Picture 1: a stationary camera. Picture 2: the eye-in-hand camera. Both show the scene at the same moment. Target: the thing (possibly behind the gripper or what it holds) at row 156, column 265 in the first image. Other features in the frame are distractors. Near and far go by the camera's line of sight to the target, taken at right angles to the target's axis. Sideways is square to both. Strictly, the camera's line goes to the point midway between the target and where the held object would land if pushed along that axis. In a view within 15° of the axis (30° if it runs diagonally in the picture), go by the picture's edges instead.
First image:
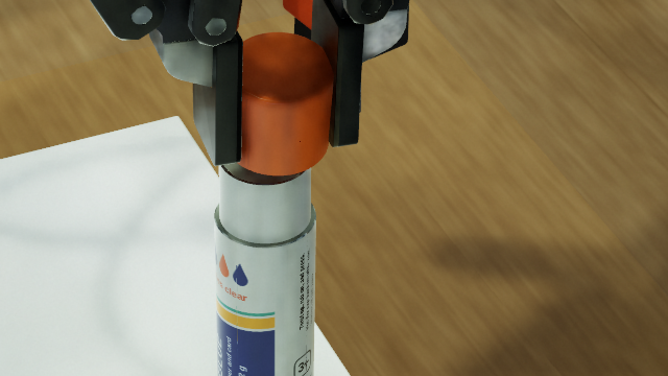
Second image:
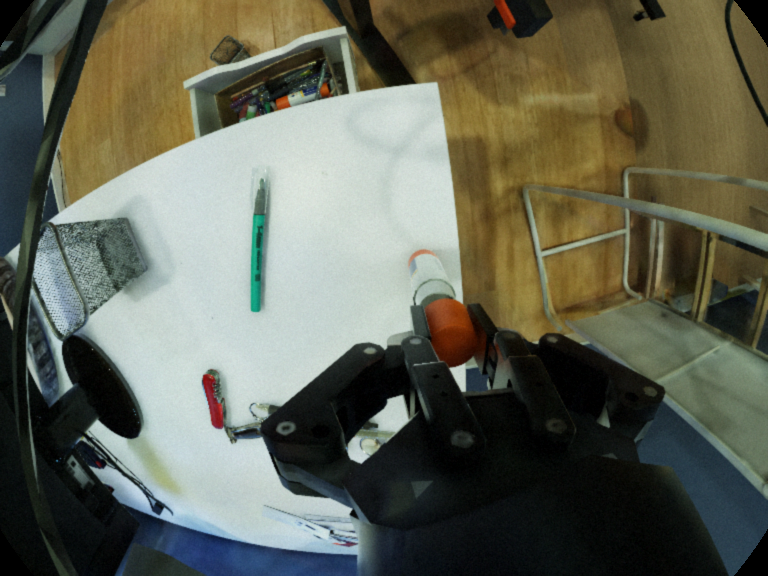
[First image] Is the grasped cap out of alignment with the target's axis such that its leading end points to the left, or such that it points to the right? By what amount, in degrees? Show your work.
Leading end at (275, 138)
20 mm back along its center line: (279, 81)
If it were straight, that would be at (275, 74)
The difference has a component of 3.9 px to the right
At about 3.99 px/mm, that's 3.9 / 3.99 = 1.0 mm
Its tail end leans asin(1.0 / 20) = 3° that way, so its leading end points to the left
=> left, 3°

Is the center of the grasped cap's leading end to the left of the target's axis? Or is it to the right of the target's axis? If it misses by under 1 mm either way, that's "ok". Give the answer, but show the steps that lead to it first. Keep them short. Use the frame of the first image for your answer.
Leading end at (275, 138), target at (265, 156)
Gap along the axis ≈ 6.7 mm
Pushed straight on, it lands at (275, 159)
Its miss has a component of 10.4 px to the right
Scale that way ≈ 3.87 px/mm
Offset = 10.4 / 3.87 = 2.7 mm
=> right

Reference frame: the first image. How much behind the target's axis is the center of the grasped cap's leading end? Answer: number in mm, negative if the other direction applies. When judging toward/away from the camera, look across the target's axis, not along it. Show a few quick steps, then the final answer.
The first image: leading end at (275, 138), target at (265, 156)
The second image: leading end at (444, 319), target at (438, 311)
Let g be the gap along the axis, d the offset away from the first image's camera, and s the offset to the right in the first image
s ≈ 2.7 mm
In the first image it looks 4.7 mm out along the axis: 0.8 g + 0.6 d = 4.7
In the second image it looks 5.1 mm out along the axis: 0.44 g - 0.75 d + 0.5 s = 5.1
Solving: g = 6.7 mm, d = -1.1 mm
=> -1.1

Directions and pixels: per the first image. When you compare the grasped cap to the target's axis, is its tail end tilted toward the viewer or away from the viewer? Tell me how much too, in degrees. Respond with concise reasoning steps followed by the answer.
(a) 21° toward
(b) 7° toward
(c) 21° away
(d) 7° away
Leading end at (275, 138)
20 mm back along its center line: (279, 81)
If it were straight, that would be at (275, 74)
The difference has a component of 5.8 px toward the viewer
At about 2.3 px/mm, that's 5.8 / 2.3 = 2.5 mm
Its tail end leans asin(2.5 / 20) = 7° that way, so its leading end points away from the viewer
=> b
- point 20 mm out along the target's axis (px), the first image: (264, 94)
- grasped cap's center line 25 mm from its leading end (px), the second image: (451, 348)
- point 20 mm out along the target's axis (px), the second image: (443, 328)
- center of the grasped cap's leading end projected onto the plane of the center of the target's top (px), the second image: (442, 314)

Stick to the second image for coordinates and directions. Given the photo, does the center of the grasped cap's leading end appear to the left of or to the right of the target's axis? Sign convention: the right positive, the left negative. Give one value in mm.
1.6
